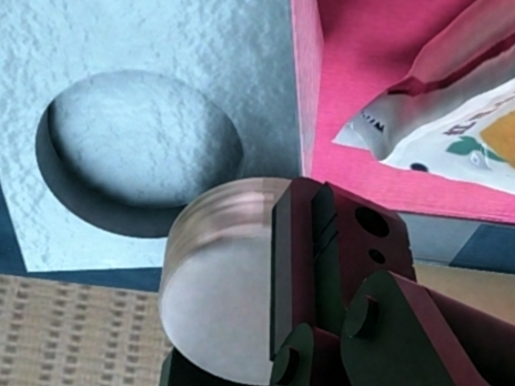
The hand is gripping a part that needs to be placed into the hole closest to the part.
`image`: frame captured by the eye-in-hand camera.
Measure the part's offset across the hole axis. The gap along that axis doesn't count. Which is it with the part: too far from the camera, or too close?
Too far from the camera, 12.2 mm.
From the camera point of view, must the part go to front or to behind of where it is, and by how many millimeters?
To front, 12.2 mm
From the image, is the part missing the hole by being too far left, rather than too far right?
No
